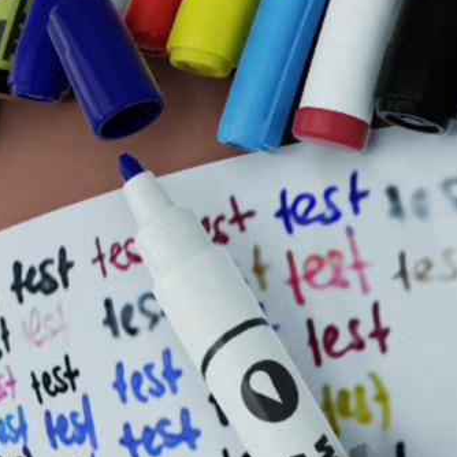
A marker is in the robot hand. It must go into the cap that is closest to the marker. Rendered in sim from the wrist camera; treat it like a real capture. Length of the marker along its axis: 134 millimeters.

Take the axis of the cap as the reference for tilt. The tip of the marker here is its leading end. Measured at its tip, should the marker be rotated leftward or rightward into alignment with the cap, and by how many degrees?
Rightward, 4°
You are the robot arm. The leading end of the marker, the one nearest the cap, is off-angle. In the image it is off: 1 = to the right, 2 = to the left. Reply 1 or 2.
2
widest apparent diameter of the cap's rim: 66 px
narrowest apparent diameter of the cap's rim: 25 px
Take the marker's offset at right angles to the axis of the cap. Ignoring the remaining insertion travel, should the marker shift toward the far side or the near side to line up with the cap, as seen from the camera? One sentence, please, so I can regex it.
It should shift toward the far side.
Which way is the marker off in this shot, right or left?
It's off to the left.
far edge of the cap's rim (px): (135, 131)
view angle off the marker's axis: 68 degrees
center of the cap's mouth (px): (130, 120)
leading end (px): (121, 152)
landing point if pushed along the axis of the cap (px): (103, 115)
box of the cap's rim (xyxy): [100, 101, 160, 138]
